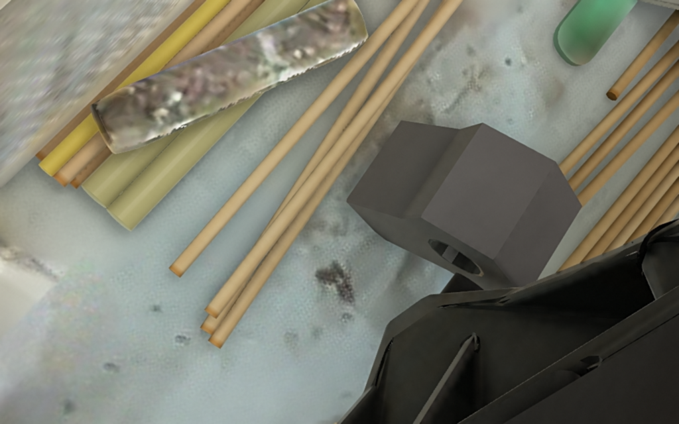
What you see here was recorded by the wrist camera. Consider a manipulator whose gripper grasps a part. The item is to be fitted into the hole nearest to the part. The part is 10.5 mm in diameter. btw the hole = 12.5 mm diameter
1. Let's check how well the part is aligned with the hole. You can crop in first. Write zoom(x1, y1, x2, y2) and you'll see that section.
zoom(380, 150, 600, 370)
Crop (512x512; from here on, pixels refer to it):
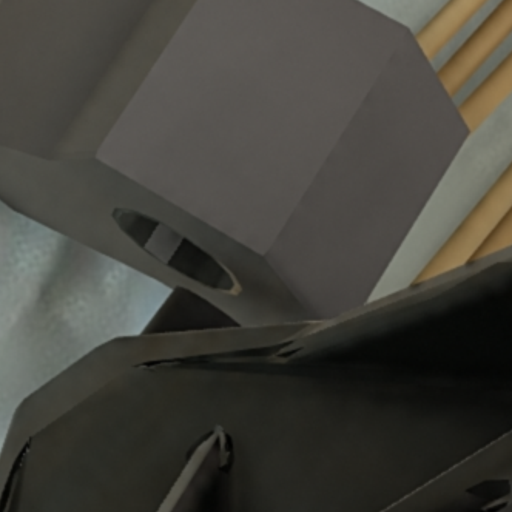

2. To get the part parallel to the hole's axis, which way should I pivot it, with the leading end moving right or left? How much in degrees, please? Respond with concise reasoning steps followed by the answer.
Leading end at [222, 322]
10 mm back along its center line: [154, 411]
If it were straight, that would be at [163, 416]
The difference has a component of 9.4 px left
At about 11.6 px/mm, that's 9.4 / 11.6 = 0.8 mm
Its back end leans asin(0.8 / 10) = 5° that way, so its leading end points right
Answer: Left, 5 degrees

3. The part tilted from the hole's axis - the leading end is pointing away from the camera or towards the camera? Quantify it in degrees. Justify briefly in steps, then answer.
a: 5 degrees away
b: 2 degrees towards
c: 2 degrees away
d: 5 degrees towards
Leading end at [222, 322]
10 mm back along its center line: [154, 411]
If it were straight, that would be at [163, 416]
The difference has a component of 1.4 px away from the camera
At about 1.86 px/mm, that's 1.4 / 1.86 = 0.8 mm
Its back end leans asin(0.8 / 10) = 5° that way, so its leading end points towards the camera
Answer: d

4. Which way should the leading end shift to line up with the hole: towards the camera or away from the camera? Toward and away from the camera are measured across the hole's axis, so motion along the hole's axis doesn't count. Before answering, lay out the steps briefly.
Leading end at [222, 322], hole at [175, 251]
Gap along the axis ≈ 4.1 mm
Pushed straight in, it lands at [246, 284]
Its miss has a component of 10.2 px towards the camera
Scale that way ≈ 2.65 px/mm
Offset = 10.2 / 2.65 = 3.8 mm
Answer: Away

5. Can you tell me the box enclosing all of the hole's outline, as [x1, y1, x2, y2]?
[118, 212, 234, 289]

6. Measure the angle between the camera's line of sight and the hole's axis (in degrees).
76 degrees
